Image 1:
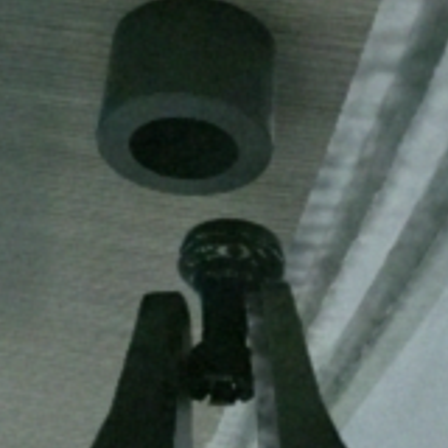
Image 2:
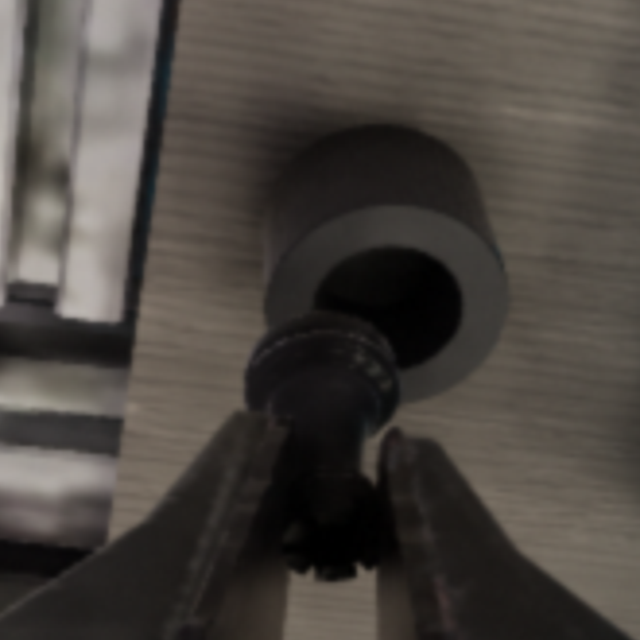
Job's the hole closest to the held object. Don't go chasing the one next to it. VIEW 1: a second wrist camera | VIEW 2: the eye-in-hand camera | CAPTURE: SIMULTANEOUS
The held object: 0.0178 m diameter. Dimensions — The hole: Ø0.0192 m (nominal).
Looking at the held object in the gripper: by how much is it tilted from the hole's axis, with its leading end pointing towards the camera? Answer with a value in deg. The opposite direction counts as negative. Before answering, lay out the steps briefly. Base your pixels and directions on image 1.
If it were straight, the held object would be seen about 61° from end-on
It's seen about 55° from end-on
Its back end leans 61 - 55 = 6° closer to the camera, so its leading end points farther from the camera
So: -6
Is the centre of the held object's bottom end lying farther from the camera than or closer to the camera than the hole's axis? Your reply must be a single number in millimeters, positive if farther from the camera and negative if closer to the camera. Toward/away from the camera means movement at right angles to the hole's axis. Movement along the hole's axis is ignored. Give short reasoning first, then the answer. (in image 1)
Image 1: leading end at (232, 247), hole at (183, 149)
Image 2: leading end at (319, 367), hole at (387, 311)
Let g be the gap along the axis, d the offset away from image 1's camera, and s the offset to the right in image 1
s ≈ 9.7 mm
In image 1 it looks 15.4 mm out along the axis: 0.83 g + 0.56 d - 0.02 s = 15.4
In image 2 it looks 5.2 mm out along the axis: 0.55 g - 0.8 d - 0.22 s = 5.2
Solving: g = 17.1 mm, d = 2.6 mm
So: +2.6
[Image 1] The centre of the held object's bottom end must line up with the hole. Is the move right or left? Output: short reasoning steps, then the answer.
Leading end at (232, 247), hole at (183, 149)
Gap along the axis ≈ 17.1 mm
Pushed straight in, it lands at (238, 162)
Its miss has a component of 55.7 px right
Scale that way ≈ 5.72 px/mm
Offset = 55.7 / 5.72 = 9.7 mm
So: left
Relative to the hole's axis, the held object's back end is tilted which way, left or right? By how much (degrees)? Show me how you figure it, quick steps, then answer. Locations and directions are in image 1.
Leading end at (232, 247)
20 mm back along its center line: (223, 350)
If it were straight, that would be at (225, 356)
The difference has a component of 2.7 px left
At about 6.47 px/mm, that's 2.7 / 6.47 = 0.4 mm
Its back end leans asin(0.4 / 20) = 1° that way, so its leading end points right
So: 1° left
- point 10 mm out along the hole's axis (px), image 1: (178, 198)
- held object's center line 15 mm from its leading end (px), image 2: (327, 459)
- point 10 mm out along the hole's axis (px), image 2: (394, 356)
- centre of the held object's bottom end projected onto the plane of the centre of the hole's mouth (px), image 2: (313, 288)
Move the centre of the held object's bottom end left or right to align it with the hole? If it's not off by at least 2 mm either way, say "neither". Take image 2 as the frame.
right
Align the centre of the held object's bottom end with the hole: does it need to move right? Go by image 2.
yes
